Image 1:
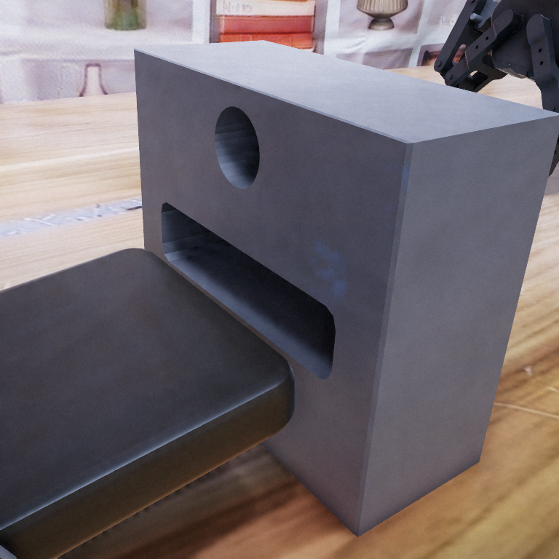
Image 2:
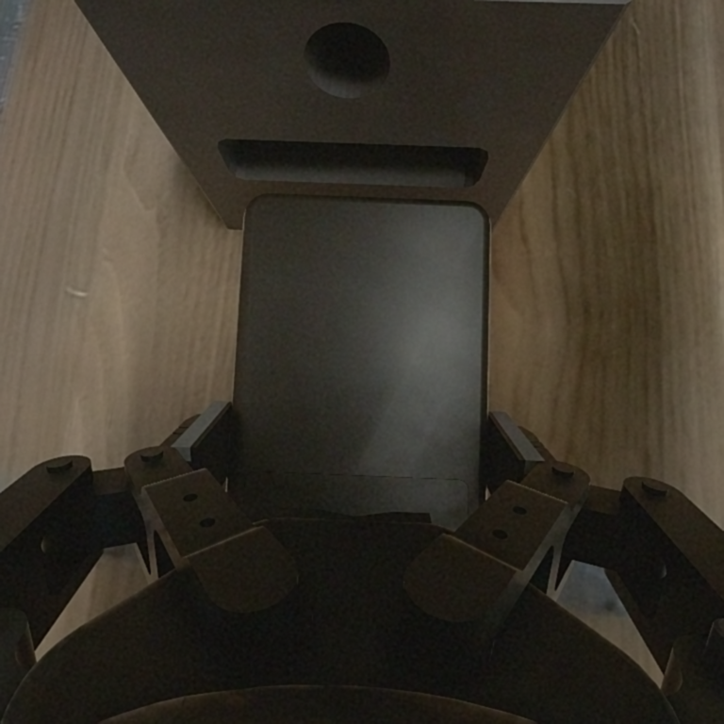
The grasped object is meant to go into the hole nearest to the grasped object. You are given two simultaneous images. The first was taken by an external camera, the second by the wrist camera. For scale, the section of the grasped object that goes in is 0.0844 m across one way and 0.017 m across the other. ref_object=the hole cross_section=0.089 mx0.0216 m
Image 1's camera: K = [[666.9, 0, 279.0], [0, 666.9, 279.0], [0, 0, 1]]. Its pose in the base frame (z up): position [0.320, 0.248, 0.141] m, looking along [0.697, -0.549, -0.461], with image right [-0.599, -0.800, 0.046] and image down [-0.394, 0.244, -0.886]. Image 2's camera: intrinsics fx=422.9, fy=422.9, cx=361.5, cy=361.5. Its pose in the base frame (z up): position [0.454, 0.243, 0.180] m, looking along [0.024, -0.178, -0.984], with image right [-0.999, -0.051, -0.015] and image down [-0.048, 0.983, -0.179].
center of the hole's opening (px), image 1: (234, 280)
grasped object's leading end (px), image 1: (215, 317)
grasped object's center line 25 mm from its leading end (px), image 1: (135, 352)
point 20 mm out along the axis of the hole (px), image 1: (173, 297)
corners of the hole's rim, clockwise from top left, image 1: (160, 198), (337, 313), (330, 386), (162, 256)
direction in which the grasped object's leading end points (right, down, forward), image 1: [0.80, -0.33, 0.51]
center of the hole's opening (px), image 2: (352, 165)
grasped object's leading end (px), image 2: (368, 203)
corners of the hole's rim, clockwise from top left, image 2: (212, 138), (493, 148), (475, 188), (233, 179)
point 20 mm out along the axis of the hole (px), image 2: (349, 219)
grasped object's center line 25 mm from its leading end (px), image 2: (365, 272)
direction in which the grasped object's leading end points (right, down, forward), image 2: [0.04, -1.00, 0.08]
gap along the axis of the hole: 1.00 cm
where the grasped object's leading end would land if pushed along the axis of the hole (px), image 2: (369, 177)
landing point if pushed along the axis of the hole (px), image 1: (244, 308)

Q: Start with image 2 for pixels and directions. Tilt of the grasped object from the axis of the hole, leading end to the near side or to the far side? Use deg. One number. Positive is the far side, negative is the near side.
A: -5.6

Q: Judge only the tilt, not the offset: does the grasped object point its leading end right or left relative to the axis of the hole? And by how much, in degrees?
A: left, 0.8°

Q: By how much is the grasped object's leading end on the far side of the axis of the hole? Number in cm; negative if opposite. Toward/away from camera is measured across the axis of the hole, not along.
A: 0.65

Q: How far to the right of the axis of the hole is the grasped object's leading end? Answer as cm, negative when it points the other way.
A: 0.61

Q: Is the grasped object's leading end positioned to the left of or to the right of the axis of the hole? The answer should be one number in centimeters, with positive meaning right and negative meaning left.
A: 0.61

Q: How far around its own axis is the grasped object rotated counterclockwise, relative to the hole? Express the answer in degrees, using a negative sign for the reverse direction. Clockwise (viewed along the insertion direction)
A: -1.2

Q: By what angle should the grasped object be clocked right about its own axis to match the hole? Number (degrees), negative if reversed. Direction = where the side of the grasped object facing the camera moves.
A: -1.2
